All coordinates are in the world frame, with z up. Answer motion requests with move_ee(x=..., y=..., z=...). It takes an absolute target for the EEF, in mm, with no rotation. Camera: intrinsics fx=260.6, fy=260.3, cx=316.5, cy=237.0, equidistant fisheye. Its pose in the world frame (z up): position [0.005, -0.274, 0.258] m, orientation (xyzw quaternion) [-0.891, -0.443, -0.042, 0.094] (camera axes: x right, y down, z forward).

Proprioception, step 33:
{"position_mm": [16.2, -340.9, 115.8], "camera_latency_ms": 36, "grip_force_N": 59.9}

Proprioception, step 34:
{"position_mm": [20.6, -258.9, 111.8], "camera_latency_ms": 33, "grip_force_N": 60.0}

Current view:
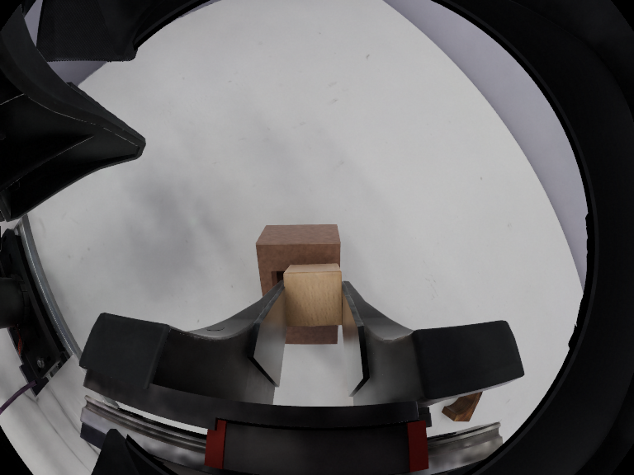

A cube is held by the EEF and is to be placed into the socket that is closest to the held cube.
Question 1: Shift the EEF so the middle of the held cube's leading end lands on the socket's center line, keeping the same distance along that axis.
move_ee(x=20.1, y=-274.1, z=104.6)
